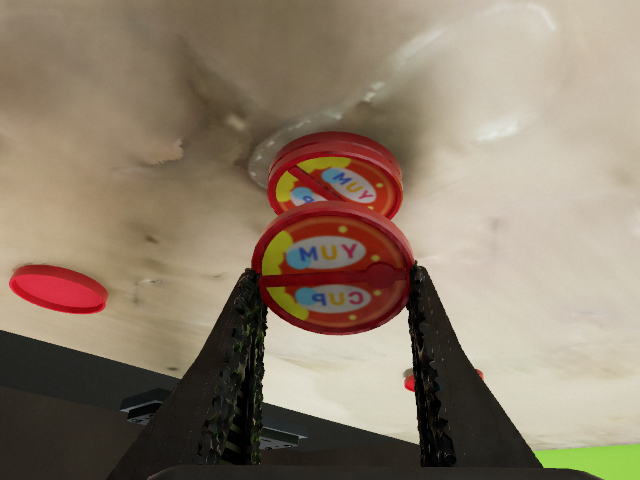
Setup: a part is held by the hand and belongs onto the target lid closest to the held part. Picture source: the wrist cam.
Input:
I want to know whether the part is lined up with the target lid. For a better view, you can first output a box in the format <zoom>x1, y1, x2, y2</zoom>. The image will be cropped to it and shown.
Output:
<zoom>120, 10, 480, 370</zoom>
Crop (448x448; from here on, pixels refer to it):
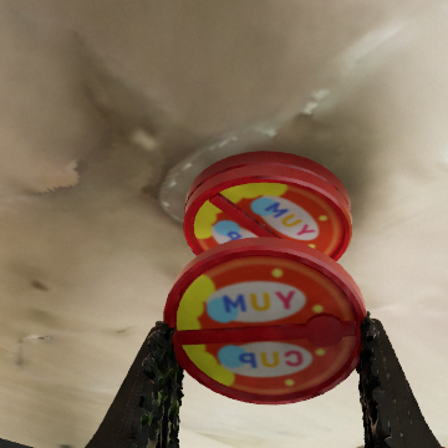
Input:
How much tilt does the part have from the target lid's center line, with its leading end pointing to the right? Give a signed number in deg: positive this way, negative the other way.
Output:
2
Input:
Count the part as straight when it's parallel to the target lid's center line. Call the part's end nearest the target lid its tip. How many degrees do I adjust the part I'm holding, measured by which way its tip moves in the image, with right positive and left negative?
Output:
-2°
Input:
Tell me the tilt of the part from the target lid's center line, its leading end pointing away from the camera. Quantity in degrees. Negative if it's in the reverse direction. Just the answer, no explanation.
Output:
21
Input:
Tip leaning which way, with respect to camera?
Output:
Away from the camera.
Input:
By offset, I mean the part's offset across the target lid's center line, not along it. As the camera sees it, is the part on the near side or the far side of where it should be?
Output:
the near side
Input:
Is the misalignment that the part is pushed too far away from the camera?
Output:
No
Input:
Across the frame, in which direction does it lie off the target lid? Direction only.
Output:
right
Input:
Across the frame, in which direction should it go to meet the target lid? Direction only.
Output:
left
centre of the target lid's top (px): [267, 237]
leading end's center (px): [265, 323]
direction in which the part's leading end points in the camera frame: [0.09, -0.58, 0.81]
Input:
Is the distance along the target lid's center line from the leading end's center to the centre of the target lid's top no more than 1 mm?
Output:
no
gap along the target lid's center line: 34.9 mm
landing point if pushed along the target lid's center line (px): [270, 216]
